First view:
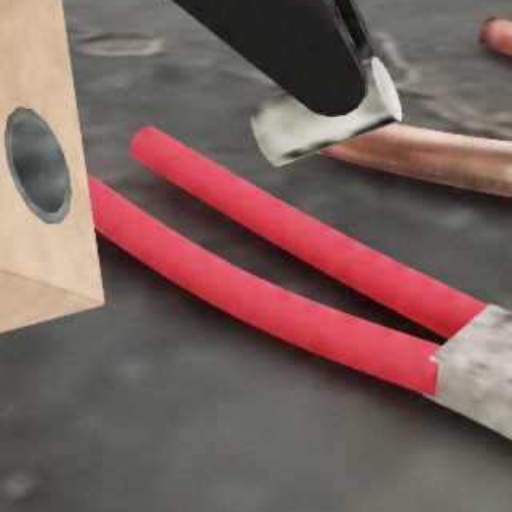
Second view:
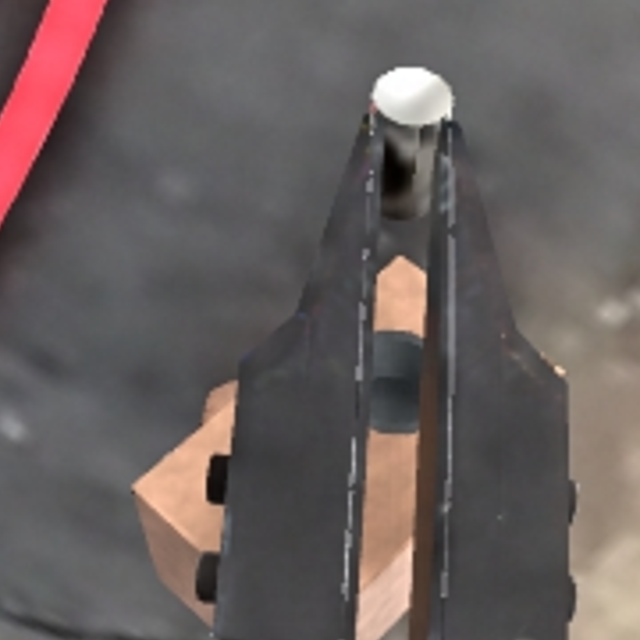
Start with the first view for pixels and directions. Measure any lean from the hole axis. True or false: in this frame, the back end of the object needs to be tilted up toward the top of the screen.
False

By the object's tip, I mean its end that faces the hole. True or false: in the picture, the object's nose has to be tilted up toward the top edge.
True

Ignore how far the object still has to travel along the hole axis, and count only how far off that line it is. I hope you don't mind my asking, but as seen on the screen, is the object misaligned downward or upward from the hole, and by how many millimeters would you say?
Downward, 6.2 mm

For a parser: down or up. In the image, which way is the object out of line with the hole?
down

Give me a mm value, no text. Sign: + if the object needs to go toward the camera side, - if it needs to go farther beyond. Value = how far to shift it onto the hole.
3.8

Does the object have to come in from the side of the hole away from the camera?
Yes
